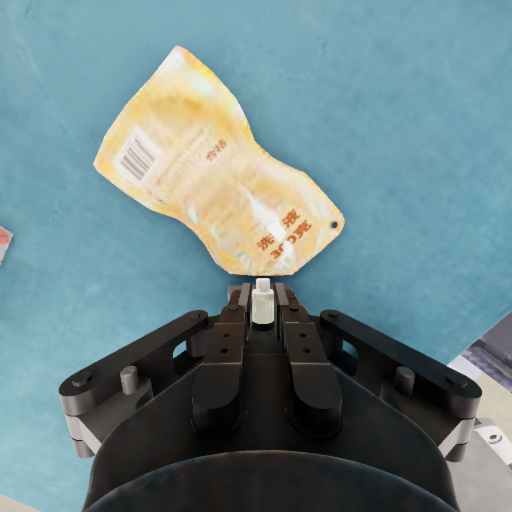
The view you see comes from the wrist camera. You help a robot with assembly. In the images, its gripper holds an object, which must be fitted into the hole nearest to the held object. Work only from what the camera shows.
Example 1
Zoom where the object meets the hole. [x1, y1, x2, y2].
[220, 260, 320, 360]
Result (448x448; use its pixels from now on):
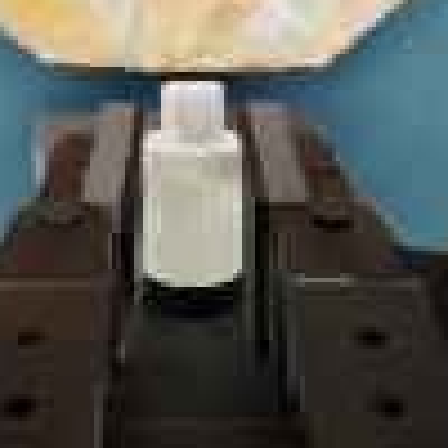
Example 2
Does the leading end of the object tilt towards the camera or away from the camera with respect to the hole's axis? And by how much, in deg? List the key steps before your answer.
Leading end at (191, 270)
20 mm back along its center line: (193, 138)
If it were straight, that would be at (194, 149)
The difference has a component of 13.8 px away from the camera
At about 3.01 px/mm, that's 13.8 / 3.01 = 4.6 mm
Its back end leans asin(4.6 / 20) = 13° that way, so its leading end points towards the camera
Answer: towards, 13°
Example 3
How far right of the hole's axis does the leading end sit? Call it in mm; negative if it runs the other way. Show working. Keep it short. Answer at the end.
Leading end at (191, 270), hole at (188, 284)
Gap along the axis ≈ 3.7 mm
Pushed straight in, it lands at (191, 291)
Its miss has a component of 3.0 px right
Scale that way ≈ 6.59 px/mm
Offset = 3.0 / 6.59 = 0.5 mm
Answer: 0.5
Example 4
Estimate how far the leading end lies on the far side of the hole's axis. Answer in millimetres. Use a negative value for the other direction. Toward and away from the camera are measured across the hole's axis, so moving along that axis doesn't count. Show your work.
Leading end at (191, 270), hole at (188, 284)
Gap along the axis ≈ 3.7 mm
Pushed straight in, it lands at (191, 291)
Its miss has a component of 7.7 px towards the camera
Scale that way ≈ 3.8 px/mm
Offset = 7.7 / 3.8 = 2.0 mm
Answer: -2.0
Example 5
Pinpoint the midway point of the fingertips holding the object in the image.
(193, 178)
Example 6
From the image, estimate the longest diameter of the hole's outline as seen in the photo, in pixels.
123 px
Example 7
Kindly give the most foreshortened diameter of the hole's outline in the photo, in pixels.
70 px
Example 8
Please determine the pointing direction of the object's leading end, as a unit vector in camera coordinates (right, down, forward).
[-0.01, 1.00, 0.06]
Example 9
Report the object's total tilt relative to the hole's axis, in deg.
13°
